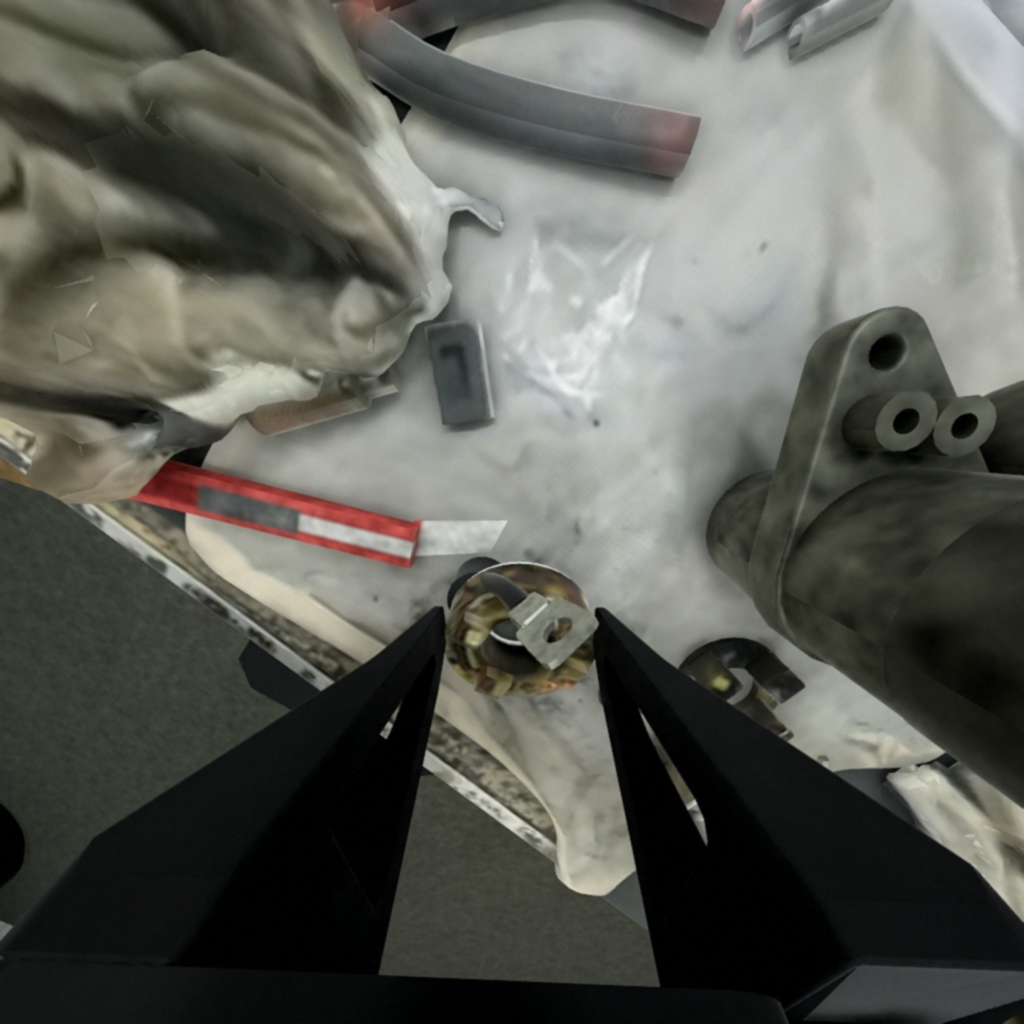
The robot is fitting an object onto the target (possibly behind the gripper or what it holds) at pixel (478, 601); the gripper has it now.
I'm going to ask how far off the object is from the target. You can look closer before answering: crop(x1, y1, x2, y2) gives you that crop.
crop(280, 470, 630, 820)
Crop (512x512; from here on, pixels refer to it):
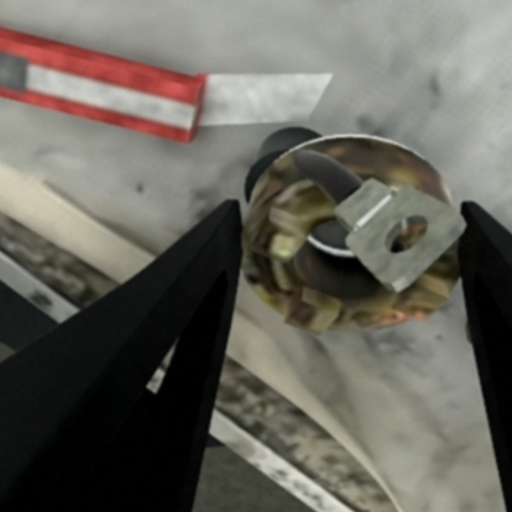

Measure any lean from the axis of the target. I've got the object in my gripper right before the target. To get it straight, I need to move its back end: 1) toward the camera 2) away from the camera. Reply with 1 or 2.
1

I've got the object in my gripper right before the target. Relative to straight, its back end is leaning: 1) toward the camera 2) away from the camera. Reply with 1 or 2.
2

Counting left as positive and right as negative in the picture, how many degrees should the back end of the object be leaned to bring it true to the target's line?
2°

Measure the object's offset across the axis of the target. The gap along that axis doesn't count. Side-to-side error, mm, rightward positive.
17 mm

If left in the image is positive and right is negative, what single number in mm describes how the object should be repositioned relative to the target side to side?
+17 mm
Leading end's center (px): x=350, y=213
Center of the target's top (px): x=289, y=191
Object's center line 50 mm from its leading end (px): x=353, y=432
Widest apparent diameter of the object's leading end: 195 px
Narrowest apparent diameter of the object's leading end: 145 px
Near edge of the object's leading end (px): x=363, y=134
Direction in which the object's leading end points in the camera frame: [0.01, -0.45, 0.89]
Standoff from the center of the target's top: 8 mm
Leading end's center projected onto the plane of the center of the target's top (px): x=350, y=197
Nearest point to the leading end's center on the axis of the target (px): x=286, y=207
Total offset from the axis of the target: 17 mm
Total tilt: 13°
